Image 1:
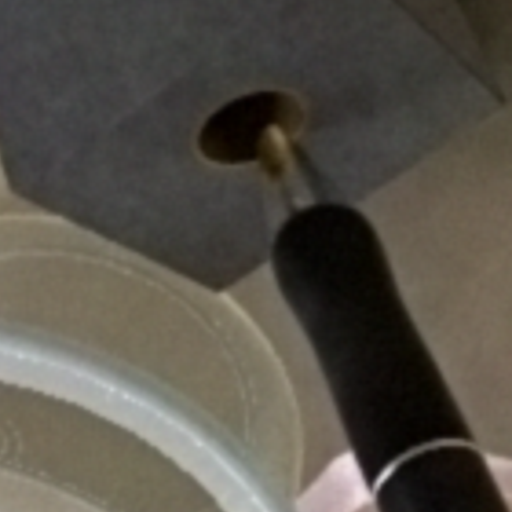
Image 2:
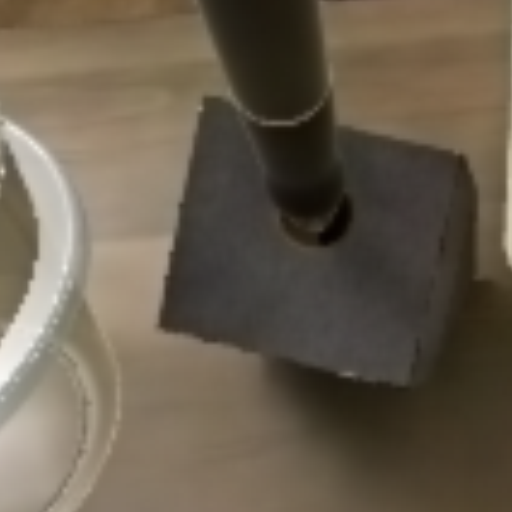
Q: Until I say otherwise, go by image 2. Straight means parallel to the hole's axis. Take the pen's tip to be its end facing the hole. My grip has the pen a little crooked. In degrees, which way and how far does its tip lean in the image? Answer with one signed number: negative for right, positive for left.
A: 9°
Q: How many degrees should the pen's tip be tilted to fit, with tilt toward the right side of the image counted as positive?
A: 9°
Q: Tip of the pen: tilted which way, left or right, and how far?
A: 9° to the left
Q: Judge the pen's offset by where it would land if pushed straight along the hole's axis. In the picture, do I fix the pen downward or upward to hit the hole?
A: Fix it upward in the picture.
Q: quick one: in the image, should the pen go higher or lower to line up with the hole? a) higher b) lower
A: a
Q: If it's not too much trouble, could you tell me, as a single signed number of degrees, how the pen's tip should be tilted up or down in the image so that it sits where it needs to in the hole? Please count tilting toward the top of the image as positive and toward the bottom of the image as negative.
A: +11°
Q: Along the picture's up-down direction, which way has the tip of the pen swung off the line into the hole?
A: Downward
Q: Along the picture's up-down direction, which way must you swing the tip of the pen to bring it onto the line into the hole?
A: Upward
